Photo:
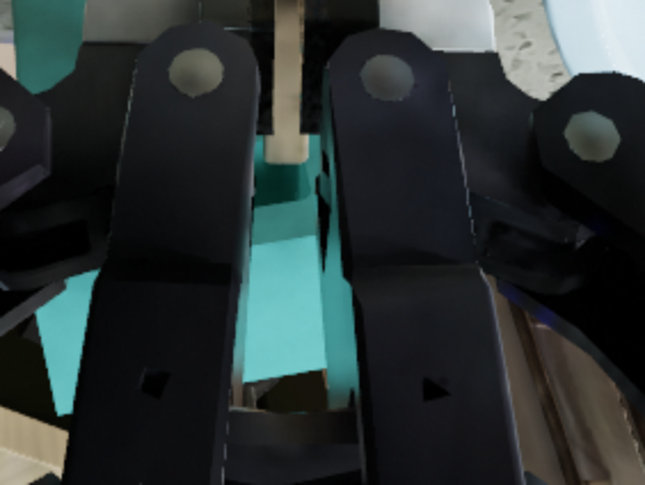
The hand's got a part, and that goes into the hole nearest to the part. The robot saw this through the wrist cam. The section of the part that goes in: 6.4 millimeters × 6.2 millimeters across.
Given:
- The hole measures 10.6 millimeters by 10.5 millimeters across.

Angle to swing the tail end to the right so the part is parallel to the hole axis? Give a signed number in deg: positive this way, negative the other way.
0

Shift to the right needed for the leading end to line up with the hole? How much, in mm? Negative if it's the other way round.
-2.2

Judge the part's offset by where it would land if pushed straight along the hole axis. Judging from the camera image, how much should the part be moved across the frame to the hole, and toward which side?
2.2 mm toward the left

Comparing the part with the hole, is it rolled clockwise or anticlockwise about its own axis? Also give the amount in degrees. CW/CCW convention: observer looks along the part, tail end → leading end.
10 degrees clockwise

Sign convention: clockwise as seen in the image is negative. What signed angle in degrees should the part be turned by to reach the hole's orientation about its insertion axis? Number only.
10

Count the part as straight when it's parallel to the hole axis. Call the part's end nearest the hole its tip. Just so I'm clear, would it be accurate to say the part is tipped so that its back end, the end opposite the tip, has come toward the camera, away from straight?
Yes

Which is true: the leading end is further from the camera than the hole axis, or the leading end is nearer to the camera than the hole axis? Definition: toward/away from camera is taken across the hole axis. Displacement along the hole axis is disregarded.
Further

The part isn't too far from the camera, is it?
Yes, it is.
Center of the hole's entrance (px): (269, 171)
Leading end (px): (285, 144)
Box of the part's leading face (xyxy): [262, 123, 308, 165]
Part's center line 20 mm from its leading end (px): (286, 73)
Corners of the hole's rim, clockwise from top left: (227, 146), (298, 135), (313, 198), (238, 210)
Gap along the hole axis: 4.6 mm
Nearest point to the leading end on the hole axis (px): (269, 153)
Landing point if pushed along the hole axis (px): (284, 163)
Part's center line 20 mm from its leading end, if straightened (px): (287, 57)
